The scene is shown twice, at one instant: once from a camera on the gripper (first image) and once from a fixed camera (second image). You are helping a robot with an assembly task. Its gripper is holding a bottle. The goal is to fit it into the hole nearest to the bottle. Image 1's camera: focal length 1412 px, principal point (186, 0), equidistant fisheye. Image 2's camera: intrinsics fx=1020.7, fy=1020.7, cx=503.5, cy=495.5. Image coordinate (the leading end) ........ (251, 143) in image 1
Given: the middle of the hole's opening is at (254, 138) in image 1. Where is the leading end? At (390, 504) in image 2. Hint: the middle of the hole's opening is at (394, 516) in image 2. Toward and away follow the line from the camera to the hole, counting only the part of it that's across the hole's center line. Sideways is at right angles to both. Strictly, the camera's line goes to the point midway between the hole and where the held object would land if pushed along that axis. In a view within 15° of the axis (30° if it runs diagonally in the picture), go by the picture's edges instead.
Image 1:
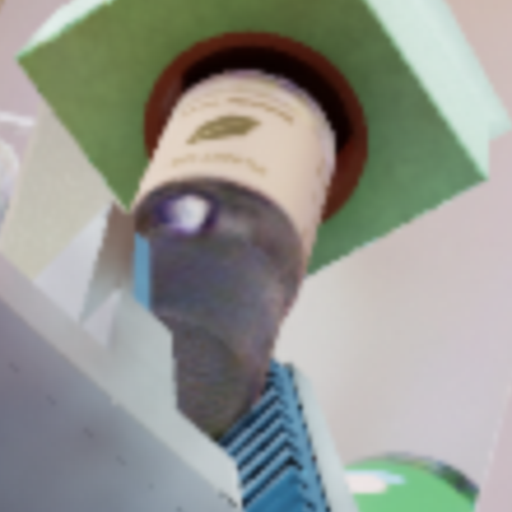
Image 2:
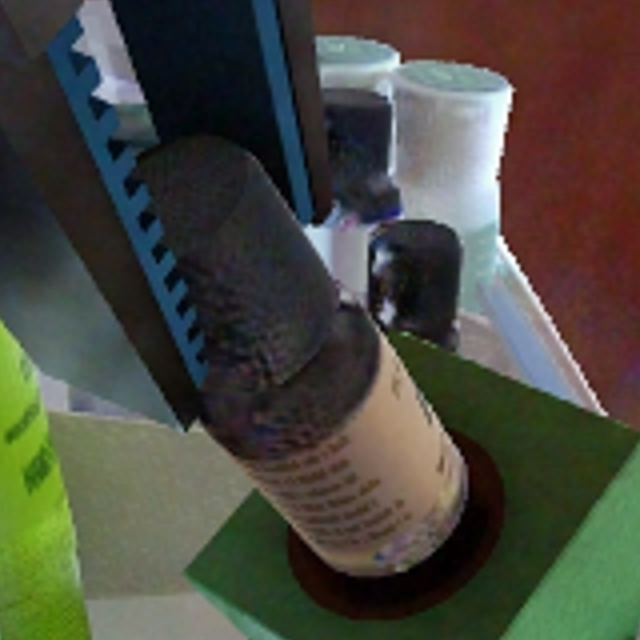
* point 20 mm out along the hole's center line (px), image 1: (231, 197)
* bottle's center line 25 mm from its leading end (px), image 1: (220, 232)
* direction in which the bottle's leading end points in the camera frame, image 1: [0.20, -0.36, 0.91]
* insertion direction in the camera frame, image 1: [0.20, -0.30, 0.93]
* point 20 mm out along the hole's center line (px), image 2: (344, 436)
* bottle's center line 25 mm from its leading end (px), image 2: (312, 402)
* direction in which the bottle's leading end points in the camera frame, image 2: [0.29, 0.50, 0.81]
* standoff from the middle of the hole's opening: 3.1 mm
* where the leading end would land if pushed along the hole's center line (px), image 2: (397, 515)
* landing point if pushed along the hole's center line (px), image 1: (255, 135)

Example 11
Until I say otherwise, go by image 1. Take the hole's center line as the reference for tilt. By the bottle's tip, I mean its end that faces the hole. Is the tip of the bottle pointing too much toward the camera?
Yes

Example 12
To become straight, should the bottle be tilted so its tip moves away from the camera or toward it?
It should be tilted so its tip moves away from the camera.

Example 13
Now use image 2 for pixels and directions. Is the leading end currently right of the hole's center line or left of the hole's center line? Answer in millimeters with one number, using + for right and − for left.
0.5

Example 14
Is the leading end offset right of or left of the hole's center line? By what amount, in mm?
0.5 mm right
